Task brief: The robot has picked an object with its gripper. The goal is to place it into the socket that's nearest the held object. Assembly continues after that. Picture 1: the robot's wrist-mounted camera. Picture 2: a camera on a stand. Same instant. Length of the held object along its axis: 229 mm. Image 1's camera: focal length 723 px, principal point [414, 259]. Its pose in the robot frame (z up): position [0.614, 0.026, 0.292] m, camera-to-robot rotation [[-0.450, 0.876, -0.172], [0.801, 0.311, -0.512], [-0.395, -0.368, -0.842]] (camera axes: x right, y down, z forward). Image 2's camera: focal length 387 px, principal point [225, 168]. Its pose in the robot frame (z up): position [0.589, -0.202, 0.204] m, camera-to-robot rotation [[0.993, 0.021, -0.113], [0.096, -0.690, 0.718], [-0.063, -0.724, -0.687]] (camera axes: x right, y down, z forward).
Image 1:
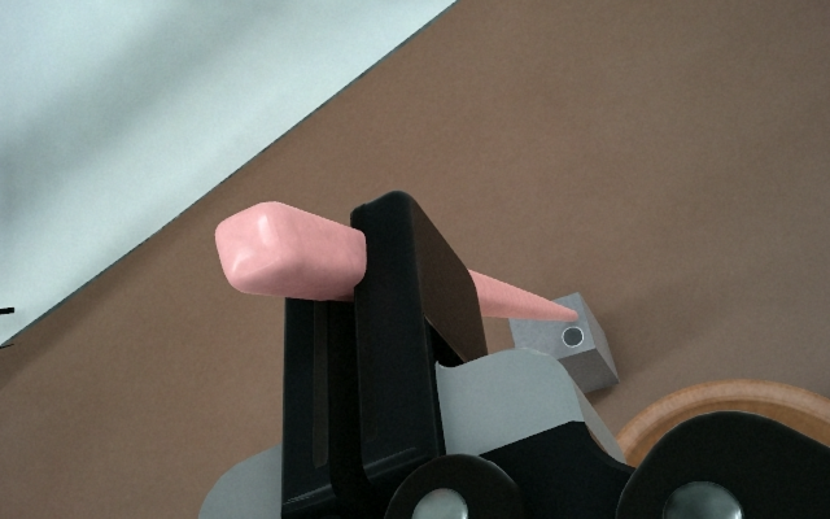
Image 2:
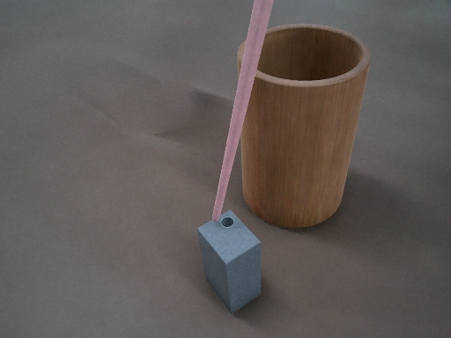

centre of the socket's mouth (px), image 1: [572, 336]
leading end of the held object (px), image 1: [573, 316]
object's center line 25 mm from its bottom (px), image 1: [564, 314]
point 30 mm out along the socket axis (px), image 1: [554, 312]
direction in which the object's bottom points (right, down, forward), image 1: [0.33, 0.10, 0.94]
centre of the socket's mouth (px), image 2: [227, 222]
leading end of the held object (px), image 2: [215, 221]
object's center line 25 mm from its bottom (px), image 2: [222, 187]
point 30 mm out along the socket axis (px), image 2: [224, 187]
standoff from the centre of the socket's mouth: 3 mm
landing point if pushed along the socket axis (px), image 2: [215, 224]
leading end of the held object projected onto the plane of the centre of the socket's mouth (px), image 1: [575, 318]
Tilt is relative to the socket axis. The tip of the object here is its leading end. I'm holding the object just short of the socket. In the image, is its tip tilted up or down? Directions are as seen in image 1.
Up
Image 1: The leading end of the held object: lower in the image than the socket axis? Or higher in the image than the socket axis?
higher
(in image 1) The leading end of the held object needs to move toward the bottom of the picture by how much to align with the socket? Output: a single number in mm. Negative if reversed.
+7
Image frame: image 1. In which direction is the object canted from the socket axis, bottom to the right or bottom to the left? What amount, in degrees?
2.8° left
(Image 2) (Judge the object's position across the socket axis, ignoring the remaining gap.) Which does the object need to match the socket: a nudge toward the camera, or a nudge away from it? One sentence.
It needs a nudge away from the camera.
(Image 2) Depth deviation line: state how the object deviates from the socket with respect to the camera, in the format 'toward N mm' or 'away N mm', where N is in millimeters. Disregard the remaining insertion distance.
toward 1 mm
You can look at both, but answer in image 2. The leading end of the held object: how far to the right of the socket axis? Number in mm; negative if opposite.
-7
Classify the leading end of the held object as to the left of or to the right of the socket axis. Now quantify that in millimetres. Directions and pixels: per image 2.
7 mm left
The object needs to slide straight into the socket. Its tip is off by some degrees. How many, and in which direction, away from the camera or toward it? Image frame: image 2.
8.0 degrees, toward the camera.
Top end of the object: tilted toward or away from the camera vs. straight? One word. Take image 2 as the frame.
away
